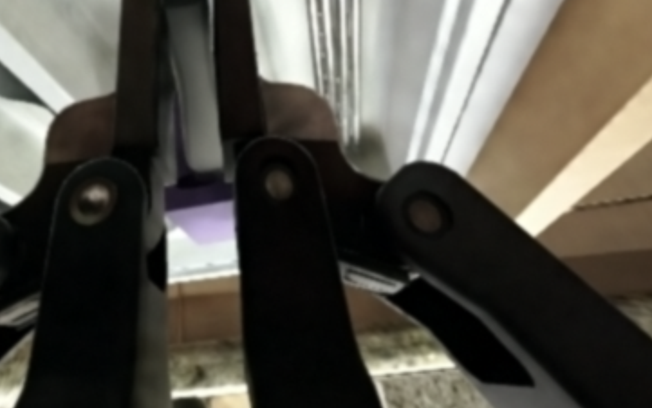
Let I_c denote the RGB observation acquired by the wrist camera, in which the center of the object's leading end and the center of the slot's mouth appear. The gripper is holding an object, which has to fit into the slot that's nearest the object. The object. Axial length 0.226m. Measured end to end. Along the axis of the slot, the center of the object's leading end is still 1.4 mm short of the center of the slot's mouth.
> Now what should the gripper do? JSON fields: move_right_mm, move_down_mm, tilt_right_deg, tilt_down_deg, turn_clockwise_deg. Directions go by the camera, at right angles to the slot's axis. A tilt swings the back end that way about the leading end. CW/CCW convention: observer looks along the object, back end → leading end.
{"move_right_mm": -7.1, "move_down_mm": 2.7, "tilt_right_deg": -11, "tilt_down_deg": -3, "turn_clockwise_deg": 0}
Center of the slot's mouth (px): (198, 179)
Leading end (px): (214, 170)
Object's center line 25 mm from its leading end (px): (210, 148)
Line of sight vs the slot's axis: 25°
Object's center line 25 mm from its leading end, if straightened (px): (198, 145)
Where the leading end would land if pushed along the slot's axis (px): (215, 171)
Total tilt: 12°
